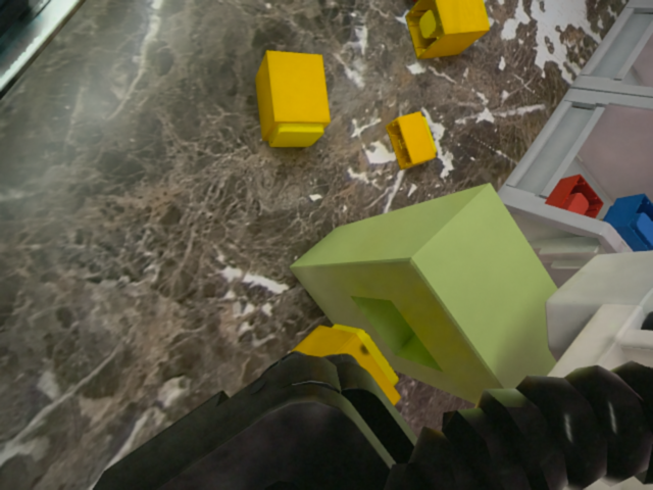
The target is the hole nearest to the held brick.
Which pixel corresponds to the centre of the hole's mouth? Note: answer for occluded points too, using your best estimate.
(393, 331)
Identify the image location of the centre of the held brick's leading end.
(365, 350)
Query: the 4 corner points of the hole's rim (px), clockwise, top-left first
(349, 295), (390, 300), (444, 372), (394, 355)
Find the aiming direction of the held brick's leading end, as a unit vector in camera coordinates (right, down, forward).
[0.71, -0.58, 0.40]
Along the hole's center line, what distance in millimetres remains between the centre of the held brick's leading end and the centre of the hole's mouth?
15 mm
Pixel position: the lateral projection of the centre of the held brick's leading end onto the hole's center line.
(369, 355)
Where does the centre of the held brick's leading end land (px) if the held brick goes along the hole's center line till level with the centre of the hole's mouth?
(389, 326)
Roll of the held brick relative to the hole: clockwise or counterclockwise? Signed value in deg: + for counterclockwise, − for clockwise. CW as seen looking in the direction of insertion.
-2
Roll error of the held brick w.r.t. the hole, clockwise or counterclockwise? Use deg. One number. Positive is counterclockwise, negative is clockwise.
-2
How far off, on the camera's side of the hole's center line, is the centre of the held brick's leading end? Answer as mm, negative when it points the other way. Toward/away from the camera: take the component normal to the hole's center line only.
1
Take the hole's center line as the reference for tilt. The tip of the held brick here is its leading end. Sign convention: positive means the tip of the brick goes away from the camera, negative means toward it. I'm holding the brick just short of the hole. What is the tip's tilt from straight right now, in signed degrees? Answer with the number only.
4
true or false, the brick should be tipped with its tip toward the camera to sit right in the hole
true
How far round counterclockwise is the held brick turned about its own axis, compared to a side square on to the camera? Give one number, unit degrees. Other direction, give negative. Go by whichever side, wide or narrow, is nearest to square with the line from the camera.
-28
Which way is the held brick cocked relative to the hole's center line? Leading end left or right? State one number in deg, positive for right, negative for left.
0
